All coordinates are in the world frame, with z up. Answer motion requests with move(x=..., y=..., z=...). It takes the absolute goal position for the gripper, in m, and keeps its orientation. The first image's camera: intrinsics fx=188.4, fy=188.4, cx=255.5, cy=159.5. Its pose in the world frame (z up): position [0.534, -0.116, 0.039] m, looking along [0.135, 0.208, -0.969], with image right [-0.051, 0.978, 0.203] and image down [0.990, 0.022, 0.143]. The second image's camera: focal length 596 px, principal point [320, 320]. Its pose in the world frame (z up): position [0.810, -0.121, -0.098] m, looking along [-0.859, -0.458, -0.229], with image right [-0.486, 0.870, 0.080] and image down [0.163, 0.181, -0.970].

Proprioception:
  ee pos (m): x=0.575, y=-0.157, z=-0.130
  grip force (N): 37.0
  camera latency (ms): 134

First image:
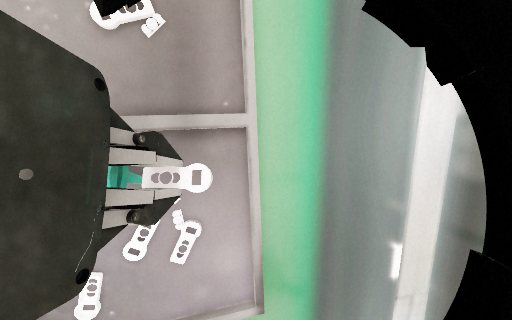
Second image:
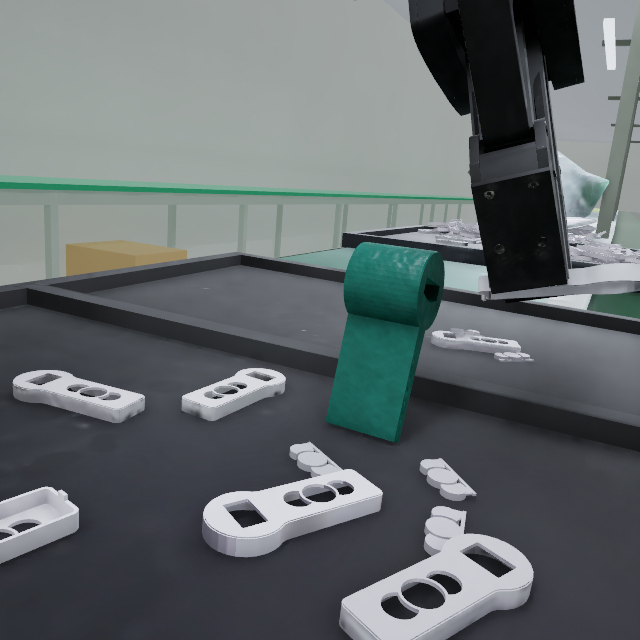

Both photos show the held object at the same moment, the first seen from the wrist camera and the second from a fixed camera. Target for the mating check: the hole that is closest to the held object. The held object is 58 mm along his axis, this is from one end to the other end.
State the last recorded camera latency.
134 ms
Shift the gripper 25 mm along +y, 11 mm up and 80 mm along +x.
move(x=0.655, y=-0.132, z=-0.119)
